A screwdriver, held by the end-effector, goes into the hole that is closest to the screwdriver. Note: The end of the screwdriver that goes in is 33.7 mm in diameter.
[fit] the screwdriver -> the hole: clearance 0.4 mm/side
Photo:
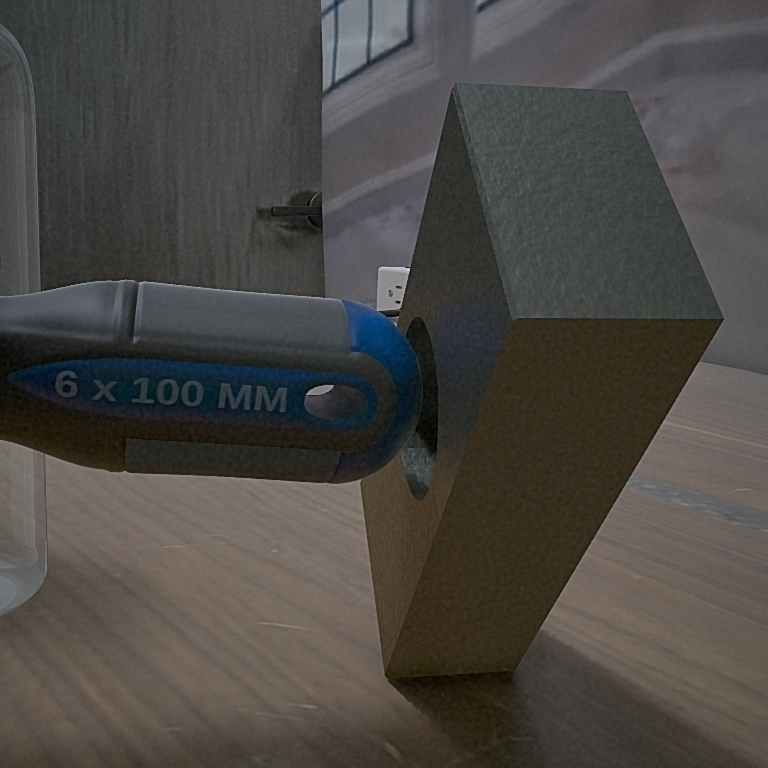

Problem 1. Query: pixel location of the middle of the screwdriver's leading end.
[415, 397]
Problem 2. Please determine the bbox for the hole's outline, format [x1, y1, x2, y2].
[398, 317, 438, 500]
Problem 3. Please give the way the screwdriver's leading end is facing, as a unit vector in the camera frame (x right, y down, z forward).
[0.97, 0.07, 0.23]
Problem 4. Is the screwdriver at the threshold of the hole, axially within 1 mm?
yes
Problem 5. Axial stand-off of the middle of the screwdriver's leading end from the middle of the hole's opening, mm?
0.6 mm
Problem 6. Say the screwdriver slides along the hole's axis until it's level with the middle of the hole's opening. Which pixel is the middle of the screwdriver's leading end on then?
[418, 397]
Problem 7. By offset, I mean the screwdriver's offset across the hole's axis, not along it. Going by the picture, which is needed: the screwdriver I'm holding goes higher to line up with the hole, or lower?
lower
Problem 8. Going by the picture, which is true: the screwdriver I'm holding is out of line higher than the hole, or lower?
higher
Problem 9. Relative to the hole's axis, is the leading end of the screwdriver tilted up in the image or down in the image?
down
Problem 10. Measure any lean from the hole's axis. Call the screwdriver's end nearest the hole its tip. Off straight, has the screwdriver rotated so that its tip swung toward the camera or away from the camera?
Away from the camera
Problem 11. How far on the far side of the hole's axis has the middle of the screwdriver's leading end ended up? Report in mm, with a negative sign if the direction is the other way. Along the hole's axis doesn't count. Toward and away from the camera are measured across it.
-1.9
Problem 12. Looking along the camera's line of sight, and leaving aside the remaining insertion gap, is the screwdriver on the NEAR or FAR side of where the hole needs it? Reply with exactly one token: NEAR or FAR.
NEAR
